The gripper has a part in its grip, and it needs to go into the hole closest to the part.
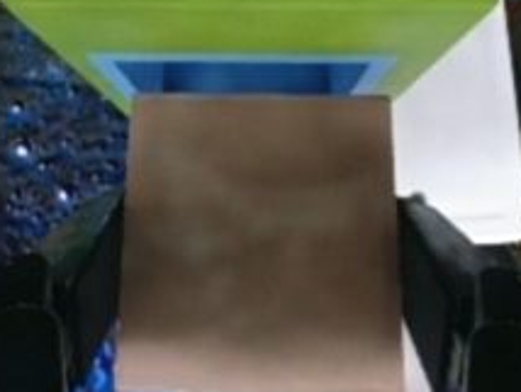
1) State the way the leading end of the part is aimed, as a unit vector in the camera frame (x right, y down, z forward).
[0.01, -0.98, 0.21]
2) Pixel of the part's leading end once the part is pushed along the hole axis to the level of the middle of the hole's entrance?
[259, 93]
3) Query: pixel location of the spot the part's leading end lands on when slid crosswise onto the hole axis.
[243, 115]
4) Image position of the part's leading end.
[259, 113]
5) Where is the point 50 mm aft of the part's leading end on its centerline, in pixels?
[257, 309]
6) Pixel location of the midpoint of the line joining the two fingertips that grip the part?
[259, 210]
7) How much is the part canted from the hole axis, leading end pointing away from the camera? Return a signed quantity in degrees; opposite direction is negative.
-5
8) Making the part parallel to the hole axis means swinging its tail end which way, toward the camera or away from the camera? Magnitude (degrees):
Toward, 5°
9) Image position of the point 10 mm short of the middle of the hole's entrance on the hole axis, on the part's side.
[243, 131]
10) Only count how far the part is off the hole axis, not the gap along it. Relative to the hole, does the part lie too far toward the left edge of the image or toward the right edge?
It lies too far toward the right edge.
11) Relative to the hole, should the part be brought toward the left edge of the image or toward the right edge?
It should be brought toward the left edge.
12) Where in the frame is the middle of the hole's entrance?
[243, 96]
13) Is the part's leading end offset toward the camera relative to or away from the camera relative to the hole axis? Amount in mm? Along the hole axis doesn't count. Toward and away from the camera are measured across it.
Unclear from this view: somewhere between 6 mm toward and 6 mm away. I'd look again from closer, or from another side.
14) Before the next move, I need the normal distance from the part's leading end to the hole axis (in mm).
5 mm
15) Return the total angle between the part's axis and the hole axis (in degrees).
5°
